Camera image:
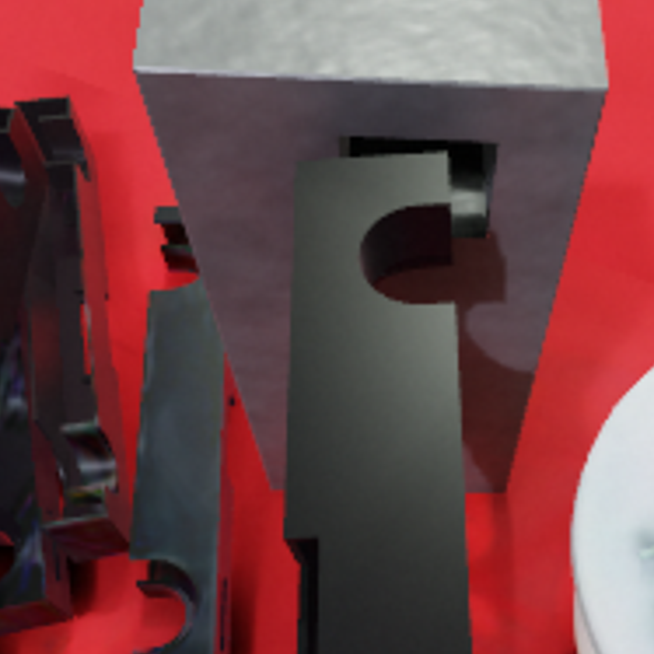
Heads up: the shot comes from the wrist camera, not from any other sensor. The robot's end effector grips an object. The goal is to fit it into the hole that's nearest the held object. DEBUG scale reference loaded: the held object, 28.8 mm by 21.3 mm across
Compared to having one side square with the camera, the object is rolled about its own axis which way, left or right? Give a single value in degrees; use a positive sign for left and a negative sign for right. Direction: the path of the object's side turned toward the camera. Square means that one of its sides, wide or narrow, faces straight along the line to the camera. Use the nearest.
6

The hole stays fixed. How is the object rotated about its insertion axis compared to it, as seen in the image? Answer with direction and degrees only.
counterclockwise 5 degrees

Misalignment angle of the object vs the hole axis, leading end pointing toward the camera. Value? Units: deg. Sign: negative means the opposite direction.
1

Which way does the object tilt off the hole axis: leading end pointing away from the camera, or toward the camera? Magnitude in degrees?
toward, 1 degree

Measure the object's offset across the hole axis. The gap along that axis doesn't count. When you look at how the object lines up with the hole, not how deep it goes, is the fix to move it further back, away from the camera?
Yes

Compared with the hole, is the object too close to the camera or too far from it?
Too close

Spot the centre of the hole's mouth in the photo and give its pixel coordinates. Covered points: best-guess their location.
[417, 191]

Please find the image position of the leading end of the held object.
[378, 202]

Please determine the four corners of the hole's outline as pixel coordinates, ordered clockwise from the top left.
[337, 135], [498, 142], [486, 238], [346, 234]

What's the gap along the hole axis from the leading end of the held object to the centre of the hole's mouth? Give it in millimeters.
11.4 mm

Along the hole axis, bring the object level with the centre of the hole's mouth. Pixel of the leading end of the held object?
[379, 160]
